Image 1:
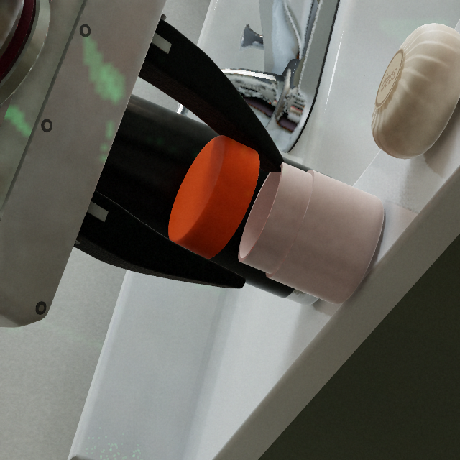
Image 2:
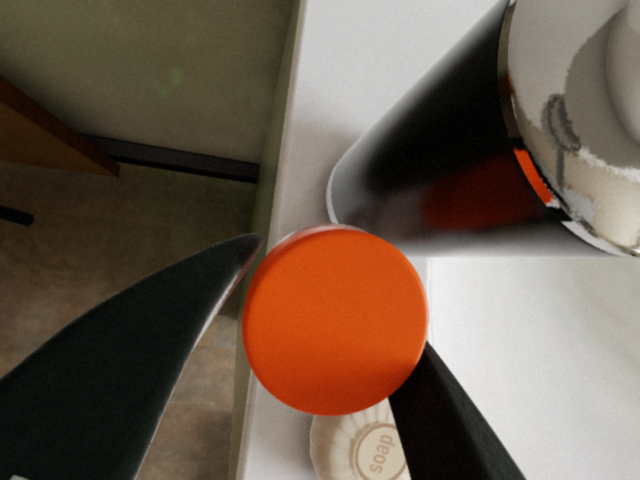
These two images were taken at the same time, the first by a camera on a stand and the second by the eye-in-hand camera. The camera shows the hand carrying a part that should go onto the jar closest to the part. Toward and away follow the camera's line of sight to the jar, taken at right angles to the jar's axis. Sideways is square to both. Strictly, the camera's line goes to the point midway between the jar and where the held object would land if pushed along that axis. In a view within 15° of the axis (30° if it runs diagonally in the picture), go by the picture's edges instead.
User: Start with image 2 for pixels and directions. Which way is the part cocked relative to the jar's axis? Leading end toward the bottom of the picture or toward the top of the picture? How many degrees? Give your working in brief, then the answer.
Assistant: Leading end at (329, 308)
10 mm back along its center line: (335, 317)
If it were straight, that would be at (337, 313)
The difference has a component of 5.2 px toward the bottom of the picture
At about 3.33 px/mm, that's 5.2 / 3.33 = 1.6 mm
Its tail end leans asin(1.6 / 10) = 9° that way, so its leading end points toward the top of the picture
Answer: up, 9°
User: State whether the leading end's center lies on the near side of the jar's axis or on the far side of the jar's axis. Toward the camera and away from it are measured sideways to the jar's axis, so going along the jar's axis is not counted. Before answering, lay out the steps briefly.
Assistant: Image 2: leading end at (329, 308), jar at (338, 288)
Image 1: leading end at (229, 204), jar at (260, 211)
Let g be the gap along the axis, d the offset away from image 2's camera, and s the offset downward in image 2
s ≈ 7.8 mm
In image 2 it looks -1.0 mm out along the axis: 0.3 g + 0.95 d - 0.1 s = -1.0
In image 1 it looks 14.3 mm out along the axis: 0.98 g + 0.06 d - 0.16 s = 14.3
Solving: g = 16.2 mm, d = -5.3 mm
Answer: near side
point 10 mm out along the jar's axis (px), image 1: (240, 203)
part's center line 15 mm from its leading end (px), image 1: (201, 191)
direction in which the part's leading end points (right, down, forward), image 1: [0.86, 0.40, 0.30]
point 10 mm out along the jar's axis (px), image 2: (346, 291)
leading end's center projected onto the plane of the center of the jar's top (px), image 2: (318, 301)
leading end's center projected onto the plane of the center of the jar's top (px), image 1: (261, 217)
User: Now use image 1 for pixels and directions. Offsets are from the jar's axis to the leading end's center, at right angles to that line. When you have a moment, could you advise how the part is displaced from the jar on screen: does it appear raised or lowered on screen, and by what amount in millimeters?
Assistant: Lowered, 2.4 mm
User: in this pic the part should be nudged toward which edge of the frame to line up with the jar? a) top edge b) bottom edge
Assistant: a
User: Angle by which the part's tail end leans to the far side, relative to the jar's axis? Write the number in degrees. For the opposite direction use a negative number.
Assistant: -8
